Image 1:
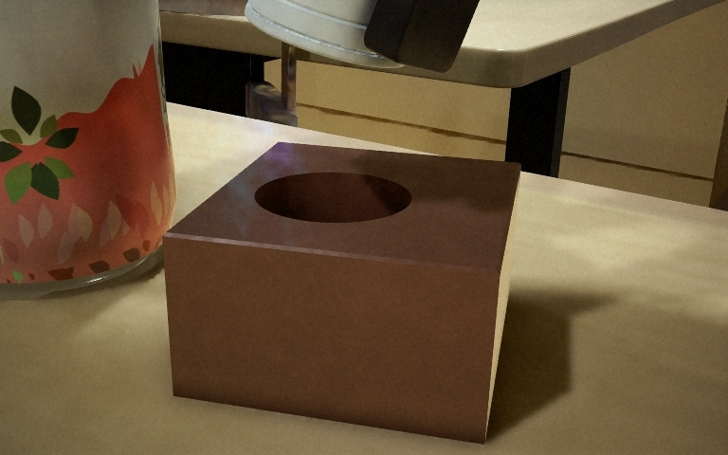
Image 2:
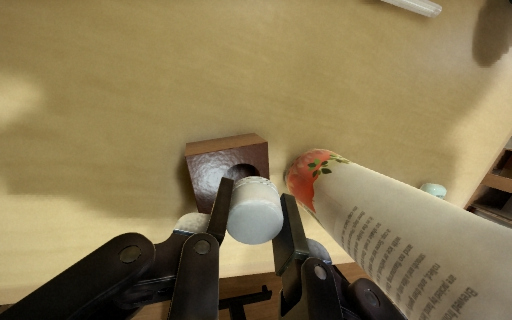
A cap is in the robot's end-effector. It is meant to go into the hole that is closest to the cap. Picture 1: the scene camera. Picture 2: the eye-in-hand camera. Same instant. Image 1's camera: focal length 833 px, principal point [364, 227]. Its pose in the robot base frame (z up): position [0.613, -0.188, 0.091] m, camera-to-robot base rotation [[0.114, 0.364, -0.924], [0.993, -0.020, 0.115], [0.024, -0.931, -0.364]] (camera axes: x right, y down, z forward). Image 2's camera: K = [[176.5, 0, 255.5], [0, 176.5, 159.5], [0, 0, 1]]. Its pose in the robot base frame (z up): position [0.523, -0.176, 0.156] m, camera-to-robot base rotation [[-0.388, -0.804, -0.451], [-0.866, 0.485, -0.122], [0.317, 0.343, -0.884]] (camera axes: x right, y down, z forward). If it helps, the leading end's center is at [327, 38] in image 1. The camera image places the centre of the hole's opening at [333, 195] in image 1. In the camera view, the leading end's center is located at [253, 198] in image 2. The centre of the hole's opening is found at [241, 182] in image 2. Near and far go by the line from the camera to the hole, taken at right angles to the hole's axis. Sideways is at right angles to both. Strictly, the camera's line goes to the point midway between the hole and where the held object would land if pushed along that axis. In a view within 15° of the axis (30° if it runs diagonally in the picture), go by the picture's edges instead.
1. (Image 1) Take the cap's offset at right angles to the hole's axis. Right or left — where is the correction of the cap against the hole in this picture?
Right
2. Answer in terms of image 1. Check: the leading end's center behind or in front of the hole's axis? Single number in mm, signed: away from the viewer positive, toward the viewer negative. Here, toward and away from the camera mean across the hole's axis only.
-5.7
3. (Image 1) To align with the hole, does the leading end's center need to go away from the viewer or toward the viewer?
away
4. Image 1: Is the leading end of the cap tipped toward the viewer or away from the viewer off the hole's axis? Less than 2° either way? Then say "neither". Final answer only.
away
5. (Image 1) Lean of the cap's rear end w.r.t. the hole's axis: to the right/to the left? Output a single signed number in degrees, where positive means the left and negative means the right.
-15
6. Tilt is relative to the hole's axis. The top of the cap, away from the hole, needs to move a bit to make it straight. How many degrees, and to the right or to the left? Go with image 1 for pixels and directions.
15° to the left
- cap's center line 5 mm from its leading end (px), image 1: [334, 12]
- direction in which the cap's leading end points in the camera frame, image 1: [-0.29, 0.87, 0.40]
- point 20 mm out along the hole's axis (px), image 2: [248, 195]
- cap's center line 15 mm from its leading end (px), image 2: [254, 214]
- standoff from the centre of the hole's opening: 33.0 mm
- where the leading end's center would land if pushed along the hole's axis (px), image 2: [240, 175]
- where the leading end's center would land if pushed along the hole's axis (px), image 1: [325, 204]
